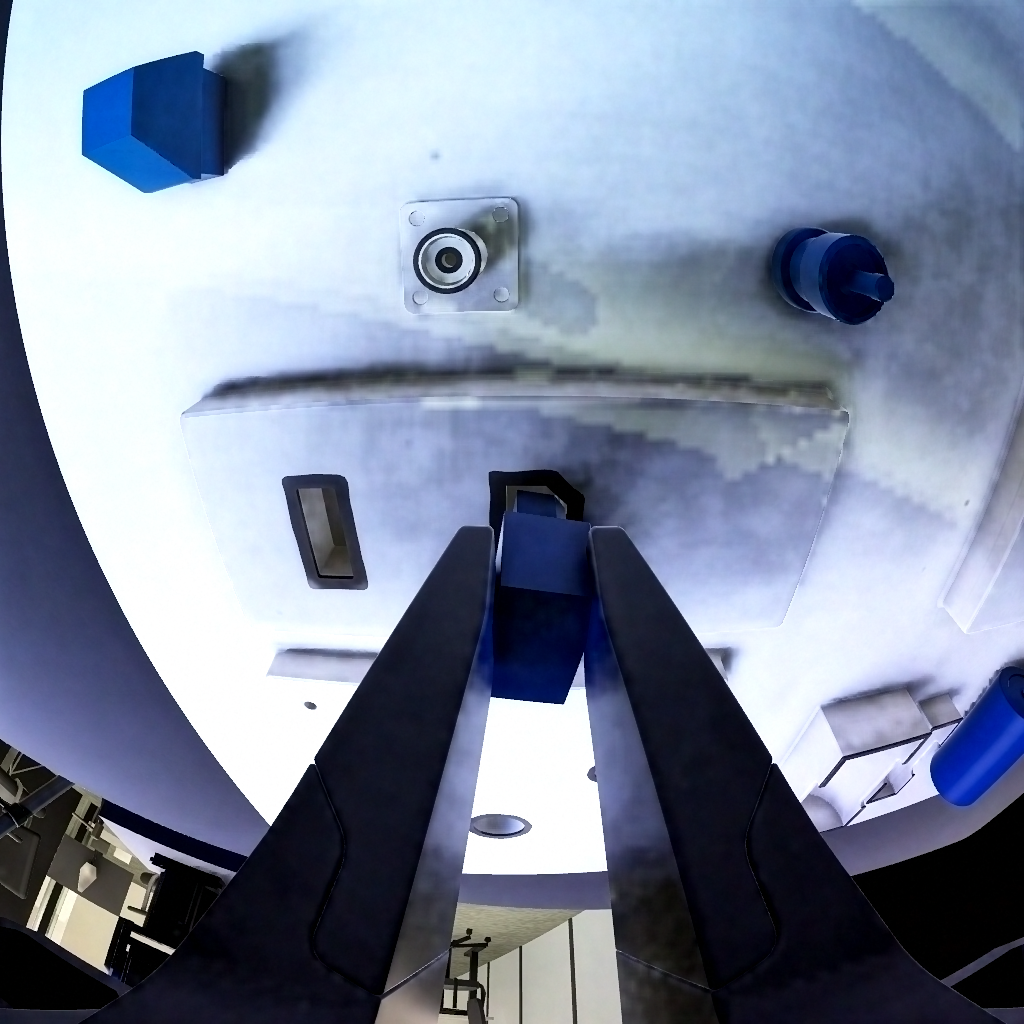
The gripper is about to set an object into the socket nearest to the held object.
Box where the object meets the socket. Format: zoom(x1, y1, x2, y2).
zoom(360, 420, 650, 710)
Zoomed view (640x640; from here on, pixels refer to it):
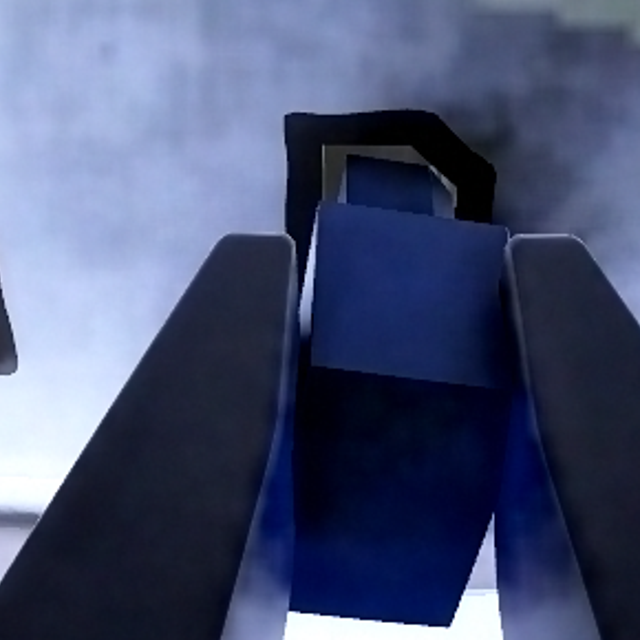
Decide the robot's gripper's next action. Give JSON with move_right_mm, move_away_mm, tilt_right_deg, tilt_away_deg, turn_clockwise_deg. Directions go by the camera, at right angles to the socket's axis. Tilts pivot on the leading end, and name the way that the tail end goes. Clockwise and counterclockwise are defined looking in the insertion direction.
{"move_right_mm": 0.5, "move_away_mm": 0.2, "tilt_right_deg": 1, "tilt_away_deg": -1, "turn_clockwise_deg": 0}
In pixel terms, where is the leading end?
(381, 255)
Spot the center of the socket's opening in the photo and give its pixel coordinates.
(388, 251)
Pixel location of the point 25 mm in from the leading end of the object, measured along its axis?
(386, 501)
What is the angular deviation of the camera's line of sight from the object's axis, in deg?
35 degrees
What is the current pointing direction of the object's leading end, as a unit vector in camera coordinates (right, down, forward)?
[0.02, -0.54, 0.84]
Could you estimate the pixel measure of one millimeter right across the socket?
13.1
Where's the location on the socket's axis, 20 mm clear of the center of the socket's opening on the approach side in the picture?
(399, 429)
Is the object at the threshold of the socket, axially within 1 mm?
Yes
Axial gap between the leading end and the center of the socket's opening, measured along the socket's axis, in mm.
0.7 mm
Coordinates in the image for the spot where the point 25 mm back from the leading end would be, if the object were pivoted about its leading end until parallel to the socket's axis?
(394, 494)
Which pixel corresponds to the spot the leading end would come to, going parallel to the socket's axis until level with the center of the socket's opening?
(381, 249)
